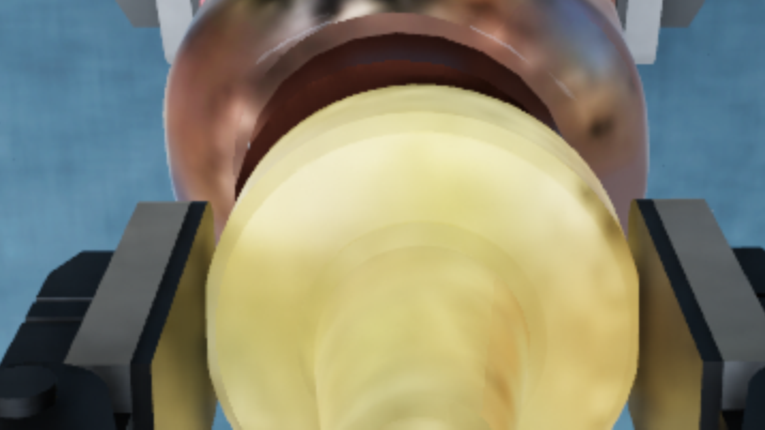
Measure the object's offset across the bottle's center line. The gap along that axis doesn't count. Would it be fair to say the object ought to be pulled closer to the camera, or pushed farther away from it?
pulled

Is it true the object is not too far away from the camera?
No

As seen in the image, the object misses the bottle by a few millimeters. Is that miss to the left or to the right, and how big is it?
To the right, 2.0 mm

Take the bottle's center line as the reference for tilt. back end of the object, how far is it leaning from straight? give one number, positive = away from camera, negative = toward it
-10.6°
